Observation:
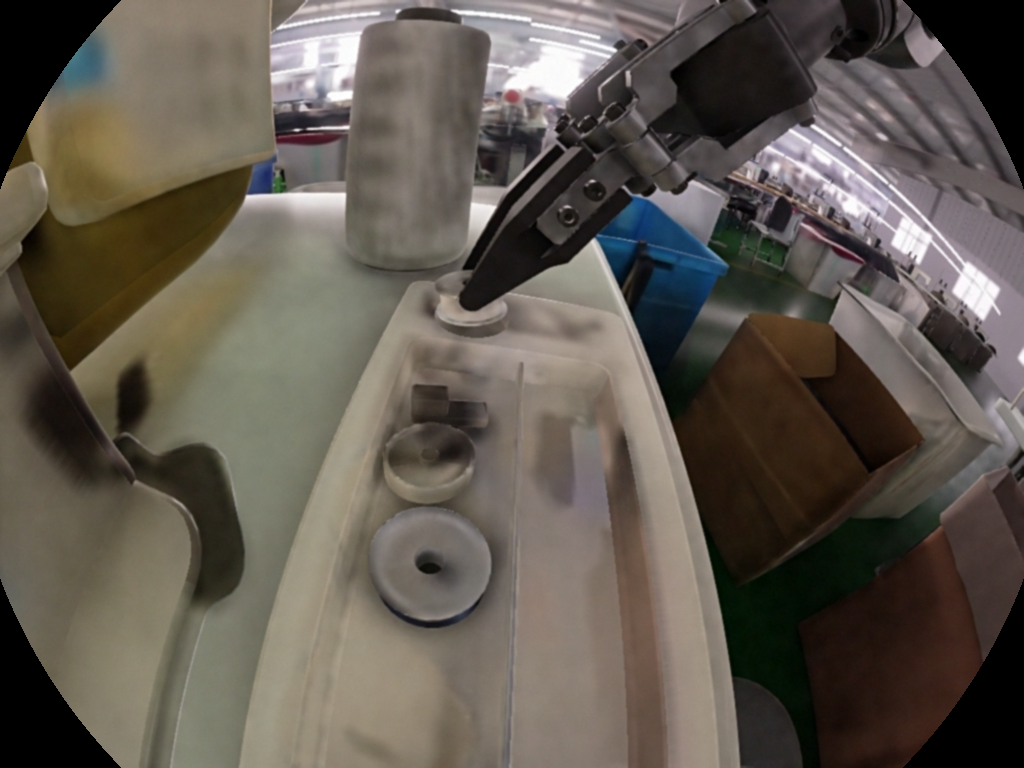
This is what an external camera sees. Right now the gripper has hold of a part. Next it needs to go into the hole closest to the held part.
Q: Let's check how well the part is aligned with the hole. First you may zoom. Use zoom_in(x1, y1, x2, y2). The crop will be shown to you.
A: zoom_in(400, 240, 550, 390)
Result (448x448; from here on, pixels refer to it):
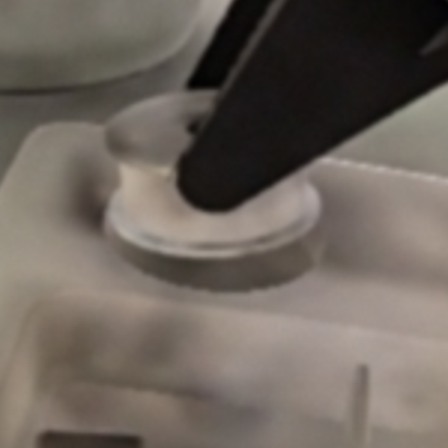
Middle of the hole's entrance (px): (214, 227)
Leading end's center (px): (214, 208)
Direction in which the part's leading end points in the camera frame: [-0.03, 0.80, 0.60]
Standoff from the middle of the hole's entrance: 3.6 mm
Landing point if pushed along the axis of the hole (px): (211, 233)
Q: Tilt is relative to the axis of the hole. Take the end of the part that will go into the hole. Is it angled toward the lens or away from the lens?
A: Toward the lens
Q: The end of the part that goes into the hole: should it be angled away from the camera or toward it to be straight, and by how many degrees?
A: Away from the camera, 5.3°
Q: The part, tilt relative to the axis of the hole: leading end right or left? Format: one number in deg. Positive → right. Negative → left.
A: +7.5
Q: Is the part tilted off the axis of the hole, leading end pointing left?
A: No
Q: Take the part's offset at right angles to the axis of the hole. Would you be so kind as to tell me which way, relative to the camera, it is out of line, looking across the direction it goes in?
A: Toward the camera
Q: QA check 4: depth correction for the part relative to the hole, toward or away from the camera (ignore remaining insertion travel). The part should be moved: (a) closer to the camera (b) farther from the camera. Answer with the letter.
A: b
